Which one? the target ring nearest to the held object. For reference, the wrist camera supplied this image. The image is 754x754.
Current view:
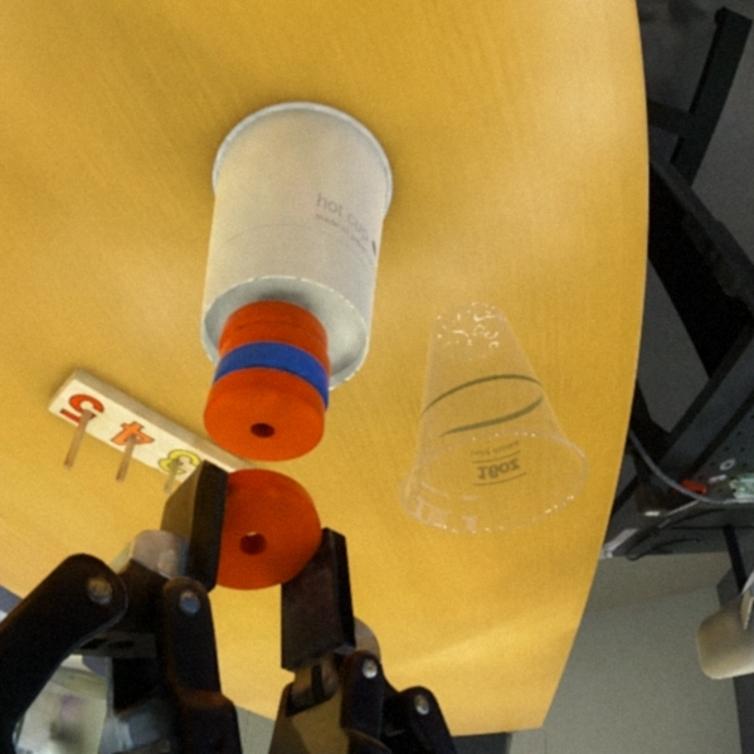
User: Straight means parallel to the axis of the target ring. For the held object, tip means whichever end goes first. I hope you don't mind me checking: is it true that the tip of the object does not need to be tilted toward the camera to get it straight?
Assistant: No
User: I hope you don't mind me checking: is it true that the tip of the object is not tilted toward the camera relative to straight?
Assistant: Yes
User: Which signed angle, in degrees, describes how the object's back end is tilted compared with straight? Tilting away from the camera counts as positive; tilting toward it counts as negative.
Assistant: -26°
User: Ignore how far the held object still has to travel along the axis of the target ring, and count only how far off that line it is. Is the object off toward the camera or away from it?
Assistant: away
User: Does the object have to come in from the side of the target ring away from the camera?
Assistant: Yes
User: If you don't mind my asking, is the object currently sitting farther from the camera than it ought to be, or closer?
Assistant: farther
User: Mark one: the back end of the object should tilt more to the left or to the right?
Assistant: left
